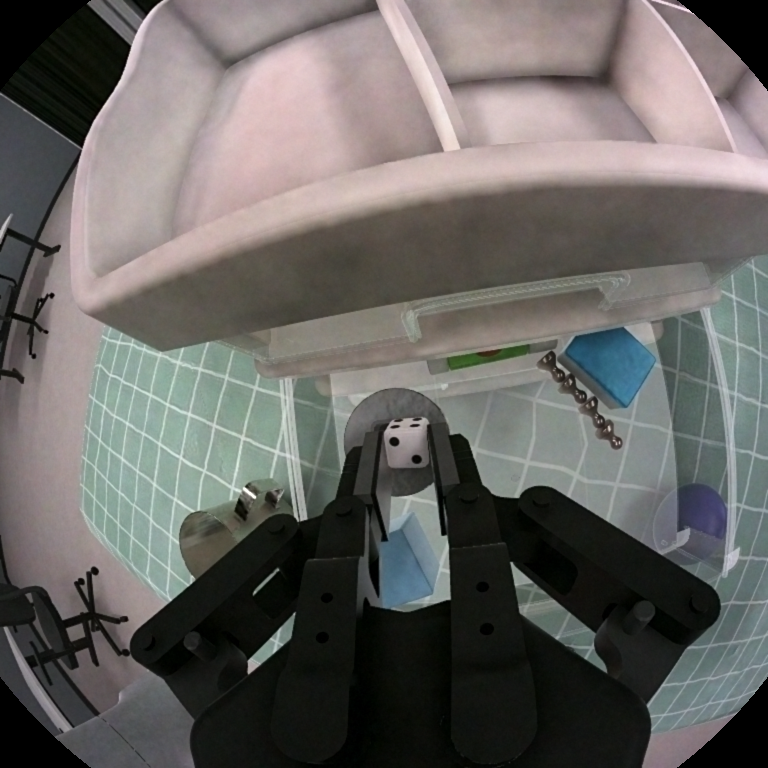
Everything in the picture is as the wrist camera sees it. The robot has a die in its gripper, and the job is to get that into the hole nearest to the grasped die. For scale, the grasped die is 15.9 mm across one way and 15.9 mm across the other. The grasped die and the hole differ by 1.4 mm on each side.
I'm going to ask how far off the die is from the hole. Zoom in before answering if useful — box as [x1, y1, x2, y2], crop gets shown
[340, 380, 470, 510]
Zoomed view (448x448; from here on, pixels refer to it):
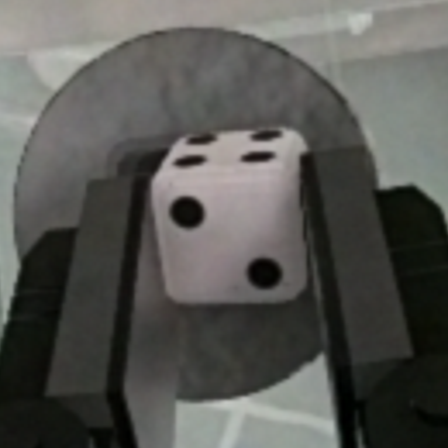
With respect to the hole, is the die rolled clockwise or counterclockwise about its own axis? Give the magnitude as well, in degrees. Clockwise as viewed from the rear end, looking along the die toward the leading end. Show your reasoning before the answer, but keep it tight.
Across its leading end, its midline runs from (182, 193) to (311, 186)
Matched to the hole, that would run from (183, 196) to (311, 183)
So it's rolled about 2° clockwise
=> clockwise, 2°
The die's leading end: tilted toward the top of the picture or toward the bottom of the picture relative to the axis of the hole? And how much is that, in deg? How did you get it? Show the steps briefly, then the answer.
Leading end at (246, 190)
10 mm back along its center line: (234, 222)
If it were straight, that would be at (231, 191)
The difference has a component of 30.9 px toward the bottom of the picture
At about 9.08 px/mm, that's 30.9 / 9.08 = 3.4 mm
Its rear end leans asin(3.4 / 10) = 20° that way, so its leading end points toward the top of the picture
=> up, 20°
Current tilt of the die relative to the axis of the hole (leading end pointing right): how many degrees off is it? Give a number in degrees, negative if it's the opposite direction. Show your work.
Leading end at (246, 190)
10 mm back along its center line: (234, 222)
If it were straight, that would be at (231, 191)
The difference has a component of 1.5 px right
At about 8.98 px/mm, that's 1.5 / 8.98 = 0.2 mm
Its rear end leans asin(0.2 / 10) = 1° that way, so its leading end points left
=> -1
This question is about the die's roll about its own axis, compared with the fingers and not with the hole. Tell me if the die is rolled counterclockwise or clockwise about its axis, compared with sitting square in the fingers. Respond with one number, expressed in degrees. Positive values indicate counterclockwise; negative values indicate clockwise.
-1
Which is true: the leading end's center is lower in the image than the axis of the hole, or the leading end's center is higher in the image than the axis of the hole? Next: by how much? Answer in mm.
higher, 3.5 mm
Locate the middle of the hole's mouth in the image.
(190, 215)
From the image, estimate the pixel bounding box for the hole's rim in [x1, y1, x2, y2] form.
[114, 136, 268, 292]
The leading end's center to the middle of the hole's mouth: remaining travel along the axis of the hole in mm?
Hard to tell from nearly end-on: about 2 to 18 mm. A look from the side would help.
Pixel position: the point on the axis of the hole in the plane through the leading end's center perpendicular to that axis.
(168, 219)
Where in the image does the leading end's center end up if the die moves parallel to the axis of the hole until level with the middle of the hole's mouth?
(262, 188)
